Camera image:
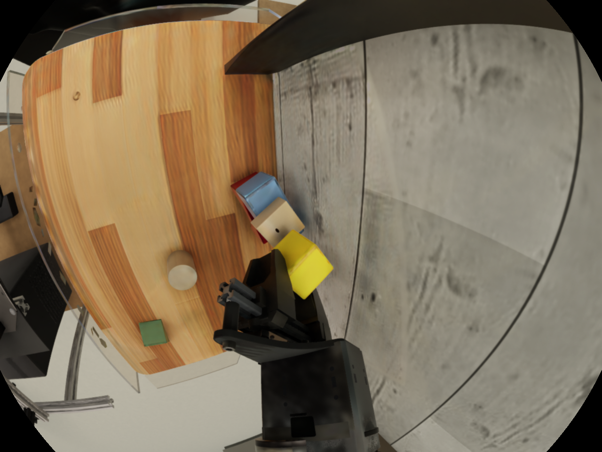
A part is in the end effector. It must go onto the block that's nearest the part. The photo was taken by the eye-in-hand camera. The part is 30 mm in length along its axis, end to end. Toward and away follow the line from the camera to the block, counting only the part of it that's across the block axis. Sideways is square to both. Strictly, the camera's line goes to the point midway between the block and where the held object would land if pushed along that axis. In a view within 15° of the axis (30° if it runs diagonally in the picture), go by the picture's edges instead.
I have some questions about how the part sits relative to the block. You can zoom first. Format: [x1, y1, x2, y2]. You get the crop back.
[200, 170, 340, 310]
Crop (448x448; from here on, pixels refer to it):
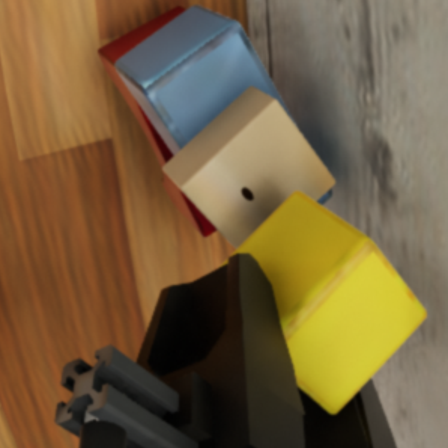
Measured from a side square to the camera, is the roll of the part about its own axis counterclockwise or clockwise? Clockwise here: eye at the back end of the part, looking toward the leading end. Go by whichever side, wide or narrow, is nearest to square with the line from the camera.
Clockwise
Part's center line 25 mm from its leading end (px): (341, 324)
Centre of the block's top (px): (264, 185)
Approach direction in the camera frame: [-0.52, -0.36, 0.78]
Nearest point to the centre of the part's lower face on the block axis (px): (294, 210)
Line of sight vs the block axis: 35.5°
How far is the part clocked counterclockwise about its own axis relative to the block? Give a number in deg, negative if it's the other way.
0.7
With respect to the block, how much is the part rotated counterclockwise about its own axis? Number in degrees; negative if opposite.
0.7
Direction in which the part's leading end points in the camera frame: [-0.53, -0.33, 0.78]
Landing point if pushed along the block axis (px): (252, 243)
